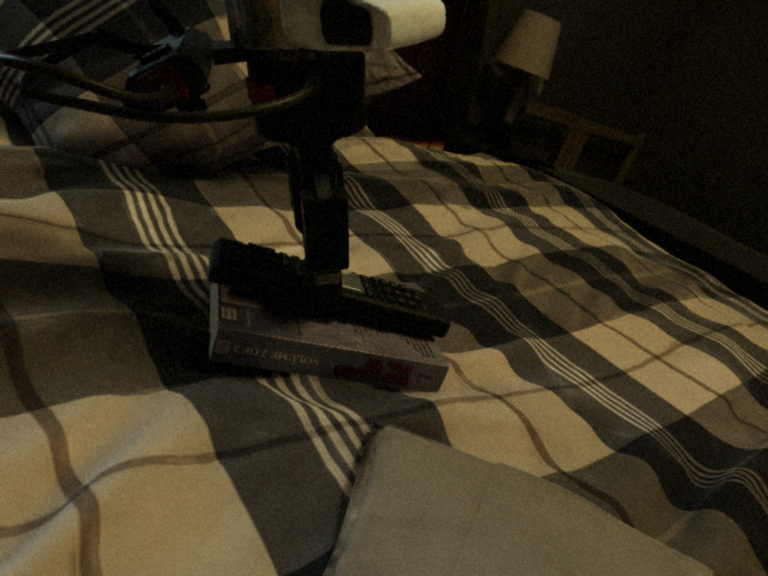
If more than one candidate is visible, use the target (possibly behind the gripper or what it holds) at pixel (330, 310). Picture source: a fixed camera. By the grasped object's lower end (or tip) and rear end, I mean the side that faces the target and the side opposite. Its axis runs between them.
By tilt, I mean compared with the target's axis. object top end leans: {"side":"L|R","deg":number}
{"side":"R","deg":2}
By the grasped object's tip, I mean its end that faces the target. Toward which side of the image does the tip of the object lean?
Left
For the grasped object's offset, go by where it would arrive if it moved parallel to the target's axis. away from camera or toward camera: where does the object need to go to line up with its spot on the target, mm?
toward camera, 6.7 mm
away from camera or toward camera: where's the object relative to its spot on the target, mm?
away from camera, 6.7 mm
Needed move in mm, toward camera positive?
6.7 mm
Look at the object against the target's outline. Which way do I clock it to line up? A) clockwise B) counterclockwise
B
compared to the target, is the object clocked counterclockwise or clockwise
clockwise
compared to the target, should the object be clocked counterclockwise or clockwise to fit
counterclockwise
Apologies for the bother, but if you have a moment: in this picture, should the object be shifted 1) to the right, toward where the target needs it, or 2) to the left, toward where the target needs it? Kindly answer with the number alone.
1
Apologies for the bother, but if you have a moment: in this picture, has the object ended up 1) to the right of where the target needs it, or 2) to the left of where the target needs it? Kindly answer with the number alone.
2
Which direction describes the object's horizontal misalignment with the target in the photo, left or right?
Left
